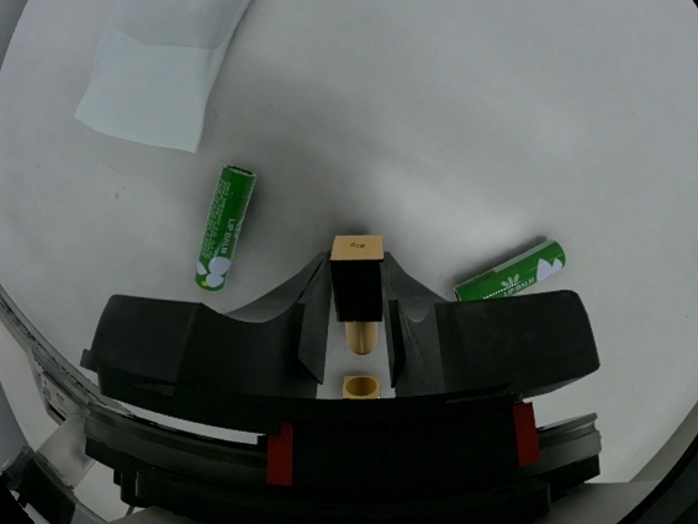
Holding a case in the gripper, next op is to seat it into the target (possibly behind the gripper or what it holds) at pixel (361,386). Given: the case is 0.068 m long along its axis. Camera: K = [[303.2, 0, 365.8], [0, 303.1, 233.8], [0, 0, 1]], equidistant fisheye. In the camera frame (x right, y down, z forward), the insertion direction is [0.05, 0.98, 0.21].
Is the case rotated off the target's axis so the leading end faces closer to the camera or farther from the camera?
Farther
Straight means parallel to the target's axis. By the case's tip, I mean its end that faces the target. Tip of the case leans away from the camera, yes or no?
Yes
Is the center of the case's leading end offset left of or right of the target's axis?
Right
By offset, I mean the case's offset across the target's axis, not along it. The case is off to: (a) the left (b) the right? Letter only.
b
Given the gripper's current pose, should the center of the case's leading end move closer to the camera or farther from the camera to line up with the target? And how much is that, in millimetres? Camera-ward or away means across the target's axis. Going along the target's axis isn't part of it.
Closer, 2.9 mm
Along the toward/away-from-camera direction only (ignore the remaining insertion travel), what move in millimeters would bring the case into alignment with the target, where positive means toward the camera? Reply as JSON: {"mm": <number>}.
{"mm": 2.9}
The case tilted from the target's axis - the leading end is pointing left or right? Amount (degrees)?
0 degrees
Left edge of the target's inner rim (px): (345, 387)
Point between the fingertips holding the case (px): (357, 248)
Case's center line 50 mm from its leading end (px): (358, 278)
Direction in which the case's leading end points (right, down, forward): [0.03, 0.89, 0.45]
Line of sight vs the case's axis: 42 degrees
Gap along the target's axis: 27.3 mm
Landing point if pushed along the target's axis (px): (364, 383)
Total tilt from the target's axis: 15 degrees
